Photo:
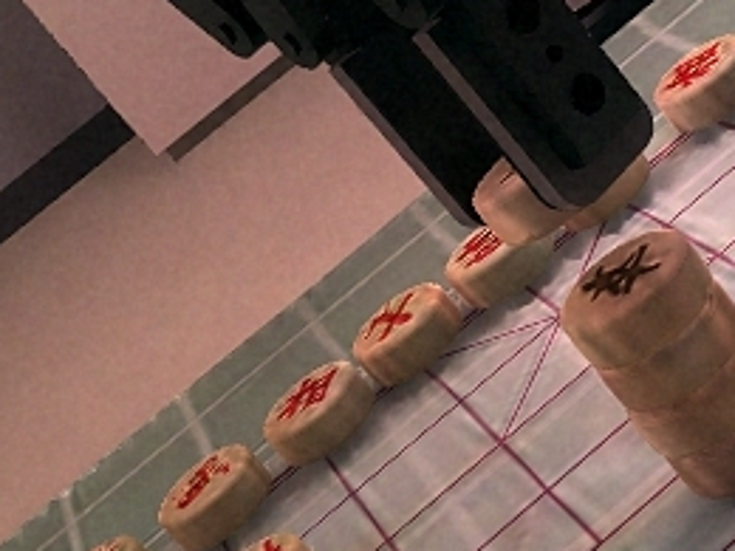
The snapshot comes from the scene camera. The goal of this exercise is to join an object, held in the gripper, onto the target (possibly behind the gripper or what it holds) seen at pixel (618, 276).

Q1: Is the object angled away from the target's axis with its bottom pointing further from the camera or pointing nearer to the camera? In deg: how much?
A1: 5 deg nearer

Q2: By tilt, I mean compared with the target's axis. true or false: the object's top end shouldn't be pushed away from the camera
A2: true

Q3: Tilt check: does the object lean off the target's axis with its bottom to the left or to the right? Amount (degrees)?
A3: 2 deg right

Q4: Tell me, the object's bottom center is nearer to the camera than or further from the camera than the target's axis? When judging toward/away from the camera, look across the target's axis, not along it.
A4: further

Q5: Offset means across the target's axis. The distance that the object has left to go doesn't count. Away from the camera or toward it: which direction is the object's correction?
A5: Toward the camera.

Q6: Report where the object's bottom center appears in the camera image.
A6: x=567, y=199

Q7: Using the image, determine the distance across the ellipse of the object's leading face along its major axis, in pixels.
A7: 153

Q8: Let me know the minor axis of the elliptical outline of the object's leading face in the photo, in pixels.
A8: 39

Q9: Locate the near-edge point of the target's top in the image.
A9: x=637, y=300

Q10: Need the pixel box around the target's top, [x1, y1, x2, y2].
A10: [556, 225, 681, 329]

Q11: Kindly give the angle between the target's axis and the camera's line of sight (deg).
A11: 68

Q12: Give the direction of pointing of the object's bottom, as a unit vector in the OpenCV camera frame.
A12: [0.60, 0.75, 0.28]

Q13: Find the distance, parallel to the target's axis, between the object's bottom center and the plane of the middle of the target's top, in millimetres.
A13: 14 mm
